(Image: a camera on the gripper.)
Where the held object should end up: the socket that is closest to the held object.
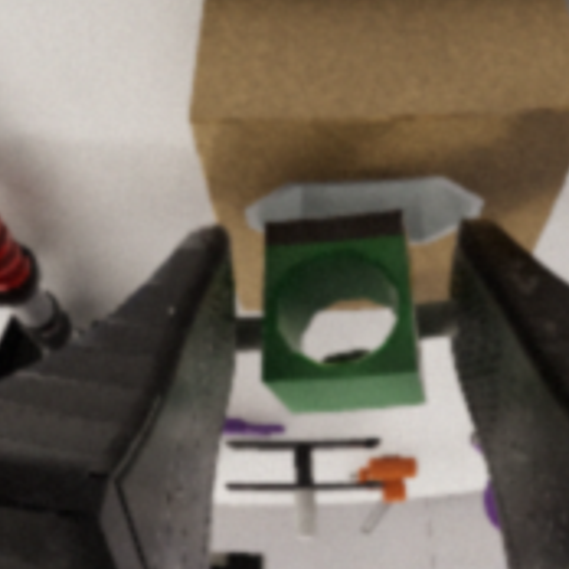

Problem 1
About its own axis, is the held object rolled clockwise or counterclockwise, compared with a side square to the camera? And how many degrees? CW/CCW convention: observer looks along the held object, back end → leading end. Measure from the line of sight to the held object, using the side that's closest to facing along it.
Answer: counterclockwise, 8°
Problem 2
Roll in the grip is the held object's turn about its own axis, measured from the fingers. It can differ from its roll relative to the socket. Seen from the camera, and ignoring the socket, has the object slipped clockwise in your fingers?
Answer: No
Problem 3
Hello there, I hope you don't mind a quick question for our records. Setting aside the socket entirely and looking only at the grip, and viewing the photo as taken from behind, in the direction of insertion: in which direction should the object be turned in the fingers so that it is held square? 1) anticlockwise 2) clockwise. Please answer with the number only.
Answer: 2
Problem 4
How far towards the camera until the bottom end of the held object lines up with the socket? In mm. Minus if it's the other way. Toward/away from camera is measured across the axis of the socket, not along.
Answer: -2.5
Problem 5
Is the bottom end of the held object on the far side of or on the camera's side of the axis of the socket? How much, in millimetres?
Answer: camera's side, 2.5 mm
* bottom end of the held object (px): x=342, y=242
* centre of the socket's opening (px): x=364, y=216
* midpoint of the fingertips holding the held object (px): x=342, y=271
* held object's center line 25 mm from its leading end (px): x=348, y=381
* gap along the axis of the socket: 6.2 mm
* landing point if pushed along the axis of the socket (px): x=340, y=210
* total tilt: 1°
